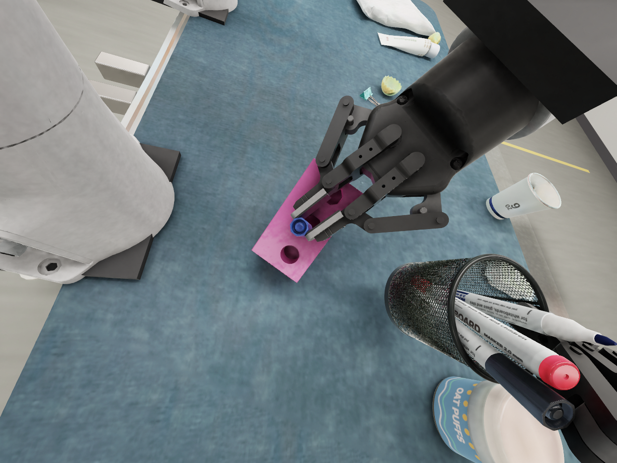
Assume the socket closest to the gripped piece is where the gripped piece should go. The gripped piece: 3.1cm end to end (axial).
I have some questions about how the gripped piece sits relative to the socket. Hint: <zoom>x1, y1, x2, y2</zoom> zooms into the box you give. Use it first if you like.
<zoom>260, 190, 360, 290</zoom>
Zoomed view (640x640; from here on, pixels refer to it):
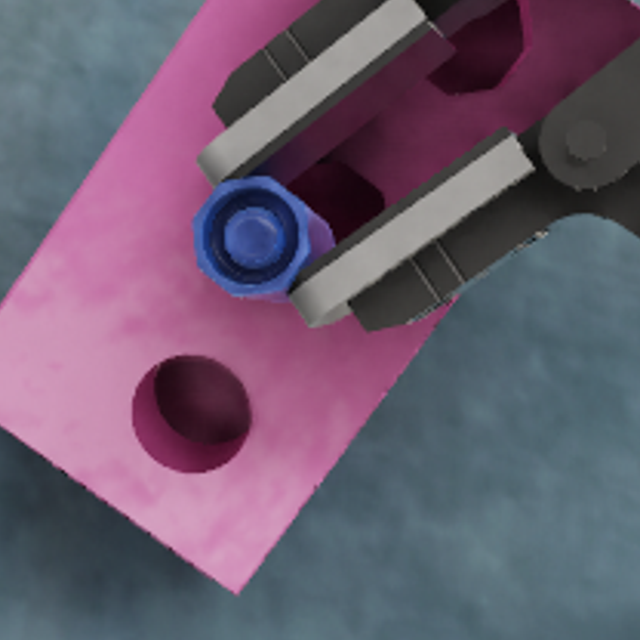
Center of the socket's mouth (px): (325, 226)
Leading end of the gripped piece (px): (287, 253)
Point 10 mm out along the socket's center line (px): (320, 233)
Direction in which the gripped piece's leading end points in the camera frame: [0.14, 0.07, 0.99]
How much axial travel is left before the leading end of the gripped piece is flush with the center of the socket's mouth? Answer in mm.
Hard to tell when looking along the axis: roughly 0 to 11 mm. A side view would help.
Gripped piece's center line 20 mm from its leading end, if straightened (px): (272, 269)
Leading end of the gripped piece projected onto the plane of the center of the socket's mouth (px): (289, 250)
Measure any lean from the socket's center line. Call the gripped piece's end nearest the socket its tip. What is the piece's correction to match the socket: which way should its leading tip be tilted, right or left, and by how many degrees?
Left, 3 degrees
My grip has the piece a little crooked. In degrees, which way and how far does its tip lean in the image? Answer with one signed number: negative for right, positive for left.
-3°
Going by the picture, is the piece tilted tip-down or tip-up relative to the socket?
tip-down
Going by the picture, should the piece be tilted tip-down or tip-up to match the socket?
tip-up
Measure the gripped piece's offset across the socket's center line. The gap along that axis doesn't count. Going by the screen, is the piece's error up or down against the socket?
The error is down on the screen.
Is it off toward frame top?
No
